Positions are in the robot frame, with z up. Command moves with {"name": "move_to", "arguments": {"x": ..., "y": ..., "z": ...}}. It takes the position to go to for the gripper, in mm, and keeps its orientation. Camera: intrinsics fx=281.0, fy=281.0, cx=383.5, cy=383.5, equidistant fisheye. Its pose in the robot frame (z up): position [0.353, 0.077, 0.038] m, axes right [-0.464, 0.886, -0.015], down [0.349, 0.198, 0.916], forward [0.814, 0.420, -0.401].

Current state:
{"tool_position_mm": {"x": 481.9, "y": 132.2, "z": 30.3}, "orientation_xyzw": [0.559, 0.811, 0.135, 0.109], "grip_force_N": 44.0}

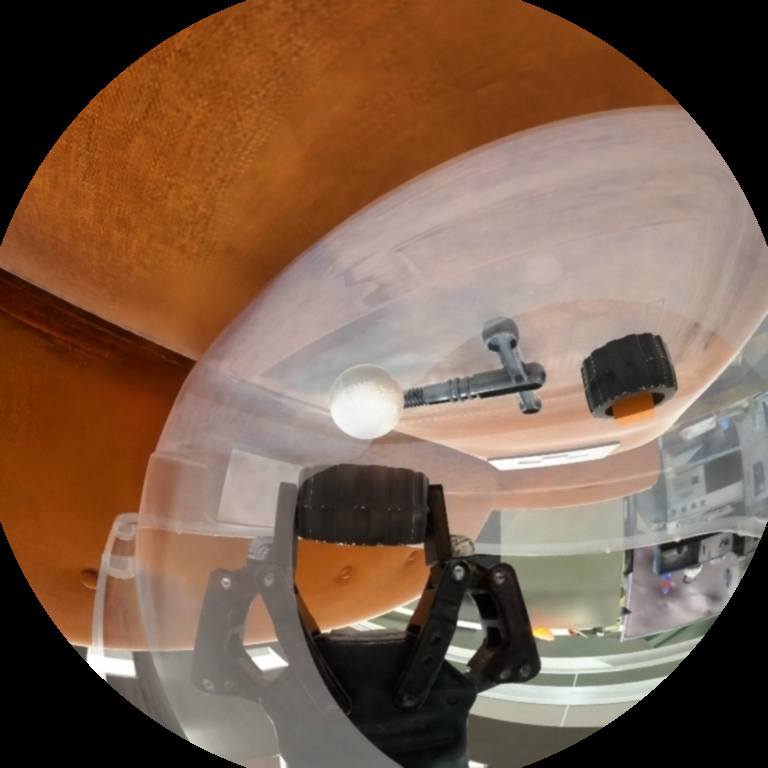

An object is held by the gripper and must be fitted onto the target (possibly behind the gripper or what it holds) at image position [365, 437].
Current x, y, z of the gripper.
{"x": 481.9, "y": 132.2, "z": 30.3}
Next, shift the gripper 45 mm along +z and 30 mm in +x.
{"name": "move_to", "arguments": {"x": 511.9, "y": 132.2, "z": 75.3}}
